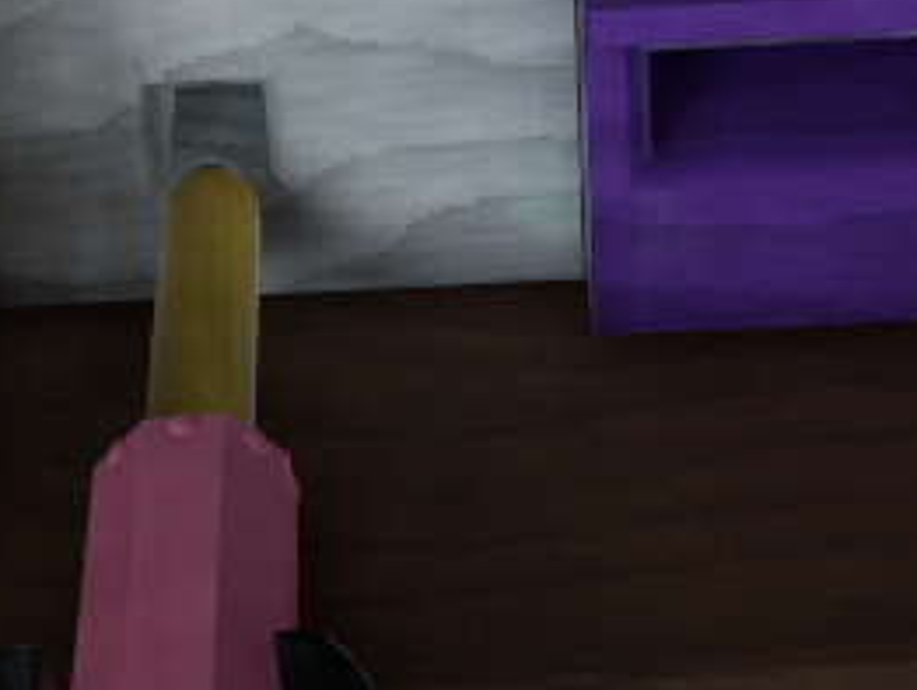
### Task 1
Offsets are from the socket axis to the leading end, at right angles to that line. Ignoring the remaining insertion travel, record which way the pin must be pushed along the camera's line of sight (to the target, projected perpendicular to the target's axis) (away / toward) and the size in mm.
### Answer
Toward, 2 mm
